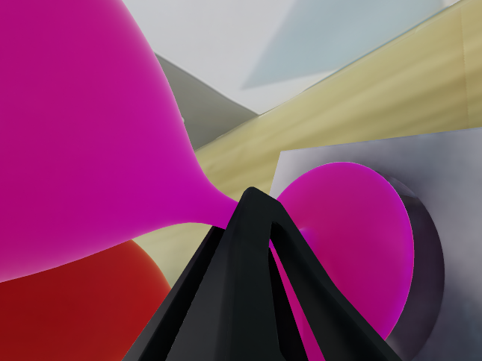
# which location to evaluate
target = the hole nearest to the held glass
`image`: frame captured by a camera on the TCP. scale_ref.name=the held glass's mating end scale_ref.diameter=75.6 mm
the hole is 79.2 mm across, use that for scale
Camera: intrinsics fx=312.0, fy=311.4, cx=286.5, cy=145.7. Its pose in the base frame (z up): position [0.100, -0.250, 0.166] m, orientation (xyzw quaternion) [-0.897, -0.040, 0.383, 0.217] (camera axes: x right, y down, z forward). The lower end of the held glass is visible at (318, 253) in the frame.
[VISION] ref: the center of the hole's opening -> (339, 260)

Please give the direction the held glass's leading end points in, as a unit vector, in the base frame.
[0.05, -0.06, -1.00]
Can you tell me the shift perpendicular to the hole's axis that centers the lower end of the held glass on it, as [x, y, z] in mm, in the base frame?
[1.6, -0.2, 0.0]
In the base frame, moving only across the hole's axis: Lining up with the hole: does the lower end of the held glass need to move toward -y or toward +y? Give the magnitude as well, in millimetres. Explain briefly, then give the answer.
Move toward the bottom of the picture ≈ 0.0 mm, along [-0.11, -0.99, 0.00]
Move further from the camera ≈ -1.6 mm, along [-0.99, 0.11, 0.00]
y: 0.0 × -0.99 + -1.6 × 0.11 = -0.2 mm
So: 0.2 mm -y
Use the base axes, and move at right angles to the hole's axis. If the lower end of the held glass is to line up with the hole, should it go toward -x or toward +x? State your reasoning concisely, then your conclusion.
Move toward the bottom of the picture ≈ 0.0 mm, along [-0.11, -0.99, 0.00]
Move further from the camera ≈ -1.6 mm, along [-0.99, 0.11, 0.00]
x: 0.0 × -0.11 + -1.6 × -0.99 = 1.6 mm
So: +x
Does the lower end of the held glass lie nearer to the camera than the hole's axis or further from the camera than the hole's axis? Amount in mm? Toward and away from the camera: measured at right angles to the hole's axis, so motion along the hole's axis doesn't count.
1.6 mm further
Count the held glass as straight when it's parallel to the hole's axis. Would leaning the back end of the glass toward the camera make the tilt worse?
No
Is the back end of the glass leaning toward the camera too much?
No
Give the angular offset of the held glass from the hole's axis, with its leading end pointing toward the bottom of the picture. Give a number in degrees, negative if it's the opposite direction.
3
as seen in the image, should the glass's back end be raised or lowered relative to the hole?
it should be lowered.
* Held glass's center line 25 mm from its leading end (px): (270, 232)
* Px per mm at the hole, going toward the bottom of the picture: 2.6
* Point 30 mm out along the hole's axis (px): (289, 243)
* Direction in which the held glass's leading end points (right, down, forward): [0.69, 0.47, 0.56]
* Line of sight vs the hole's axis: 35°
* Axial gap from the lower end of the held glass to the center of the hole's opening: 12.2 mm
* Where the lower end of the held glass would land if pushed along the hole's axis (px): (336, 259)
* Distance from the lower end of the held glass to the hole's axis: 1.6 mm
